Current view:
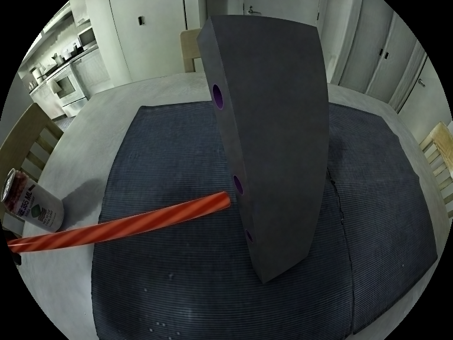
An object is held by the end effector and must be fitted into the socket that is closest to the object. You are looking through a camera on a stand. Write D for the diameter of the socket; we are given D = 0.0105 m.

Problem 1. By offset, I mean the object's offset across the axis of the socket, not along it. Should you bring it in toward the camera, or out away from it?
In toward the camera
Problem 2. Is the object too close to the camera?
No.
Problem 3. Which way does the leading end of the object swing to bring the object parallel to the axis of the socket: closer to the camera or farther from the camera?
Closer
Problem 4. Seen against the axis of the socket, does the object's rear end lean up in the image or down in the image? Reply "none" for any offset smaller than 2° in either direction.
Up
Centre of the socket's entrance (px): [238, 185]
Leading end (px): [226, 199]
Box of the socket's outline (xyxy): [233, 175, 243, 194]
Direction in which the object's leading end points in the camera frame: [0.89, -0.22, 0.40]
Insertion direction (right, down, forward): [0.91, -0.35, 0.22]
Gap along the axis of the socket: 7 mm
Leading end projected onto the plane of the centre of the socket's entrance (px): [239, 193]
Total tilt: 13°
